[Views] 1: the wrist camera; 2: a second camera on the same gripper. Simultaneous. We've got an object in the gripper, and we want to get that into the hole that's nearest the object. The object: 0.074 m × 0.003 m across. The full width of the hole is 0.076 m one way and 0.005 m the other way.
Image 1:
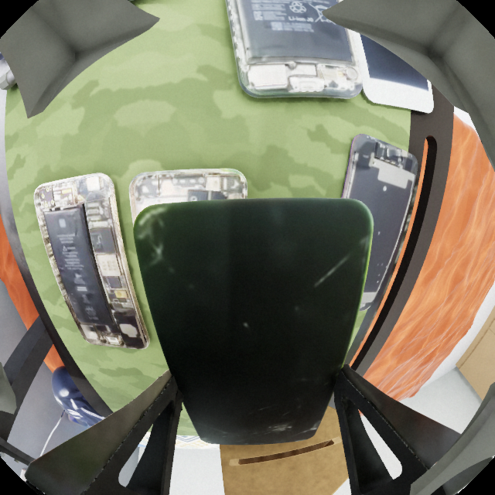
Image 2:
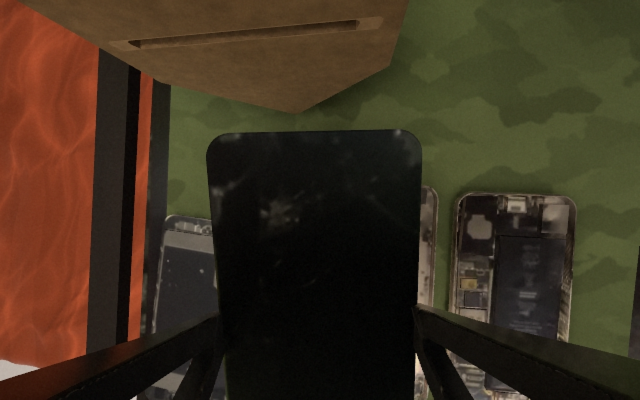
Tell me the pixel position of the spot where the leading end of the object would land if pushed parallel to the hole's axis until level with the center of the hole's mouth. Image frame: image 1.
(257, 451)
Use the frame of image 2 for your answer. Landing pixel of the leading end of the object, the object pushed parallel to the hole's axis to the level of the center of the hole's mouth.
(312, 41)
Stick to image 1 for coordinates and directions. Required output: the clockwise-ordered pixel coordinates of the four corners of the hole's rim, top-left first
(238, 459), (332, 439), (334, 444), (239, 464)
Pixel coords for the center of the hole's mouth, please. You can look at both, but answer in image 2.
(239, 35)
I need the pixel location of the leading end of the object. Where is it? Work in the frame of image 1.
(257, 443)
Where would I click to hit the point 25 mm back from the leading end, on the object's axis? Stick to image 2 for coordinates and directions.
(315, 203)
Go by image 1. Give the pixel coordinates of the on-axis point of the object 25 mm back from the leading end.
(257, 429)
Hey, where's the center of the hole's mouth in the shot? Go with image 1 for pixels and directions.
(287, 454)
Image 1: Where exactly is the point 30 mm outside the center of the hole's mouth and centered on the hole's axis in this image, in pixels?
(293, 445)
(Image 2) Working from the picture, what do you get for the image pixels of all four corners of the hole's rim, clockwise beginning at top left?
(125, 40), (358, 19), (358, 29), (137, 49)
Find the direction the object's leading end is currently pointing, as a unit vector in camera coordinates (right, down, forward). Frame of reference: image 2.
[-0.02, -0.99, -0.15]
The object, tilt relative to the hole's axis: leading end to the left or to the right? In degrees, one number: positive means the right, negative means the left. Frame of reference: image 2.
-1
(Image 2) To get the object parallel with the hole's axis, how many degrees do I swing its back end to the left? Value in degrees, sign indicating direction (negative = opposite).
1
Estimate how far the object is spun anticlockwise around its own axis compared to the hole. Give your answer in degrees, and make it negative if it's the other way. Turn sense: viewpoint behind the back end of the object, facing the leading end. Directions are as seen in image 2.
-7
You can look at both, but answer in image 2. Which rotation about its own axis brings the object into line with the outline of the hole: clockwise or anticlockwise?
anticlockwise
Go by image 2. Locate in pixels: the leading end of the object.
(313, 130)
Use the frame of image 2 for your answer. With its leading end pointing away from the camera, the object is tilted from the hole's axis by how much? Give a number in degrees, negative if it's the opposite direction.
-6
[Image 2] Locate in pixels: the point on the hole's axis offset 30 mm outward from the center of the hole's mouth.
(242, 129)
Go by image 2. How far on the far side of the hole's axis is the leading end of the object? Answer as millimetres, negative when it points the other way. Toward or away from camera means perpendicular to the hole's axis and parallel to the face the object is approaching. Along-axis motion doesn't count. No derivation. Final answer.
1
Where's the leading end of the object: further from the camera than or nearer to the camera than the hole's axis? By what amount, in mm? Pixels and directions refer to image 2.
1 mm further
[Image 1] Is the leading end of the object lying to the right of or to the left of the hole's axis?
left
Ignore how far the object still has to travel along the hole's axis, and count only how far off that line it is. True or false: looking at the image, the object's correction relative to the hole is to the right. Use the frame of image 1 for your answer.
True
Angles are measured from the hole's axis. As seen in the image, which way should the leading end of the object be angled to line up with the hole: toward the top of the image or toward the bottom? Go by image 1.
top
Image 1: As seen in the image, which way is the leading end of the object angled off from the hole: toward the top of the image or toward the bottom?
bottom
